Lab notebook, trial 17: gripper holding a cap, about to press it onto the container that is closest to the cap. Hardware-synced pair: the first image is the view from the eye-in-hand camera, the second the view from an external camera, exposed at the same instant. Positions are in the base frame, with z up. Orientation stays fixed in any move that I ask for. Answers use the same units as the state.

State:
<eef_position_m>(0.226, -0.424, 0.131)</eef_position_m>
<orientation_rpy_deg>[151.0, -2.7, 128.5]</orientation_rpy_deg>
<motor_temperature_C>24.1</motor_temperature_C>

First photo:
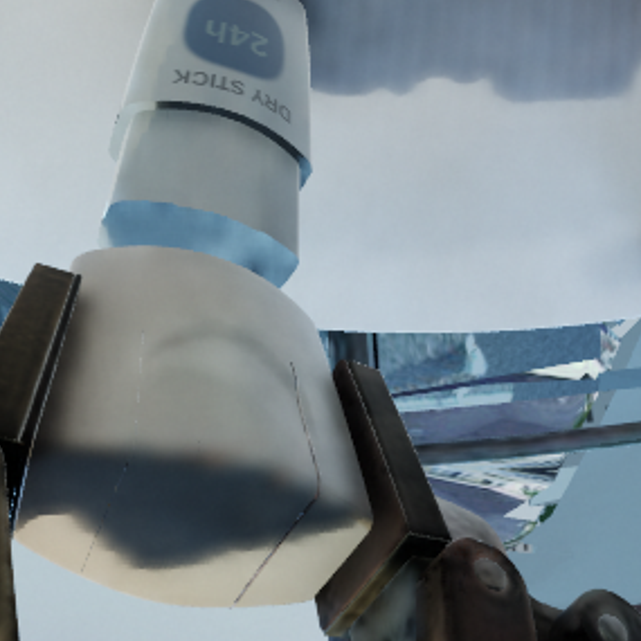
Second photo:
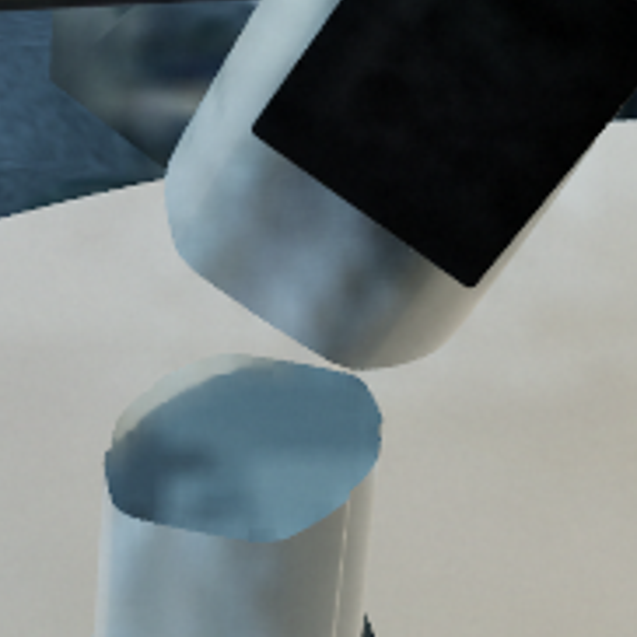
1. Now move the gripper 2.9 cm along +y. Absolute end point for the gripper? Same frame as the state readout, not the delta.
(0.226, -0.395, 0.131)
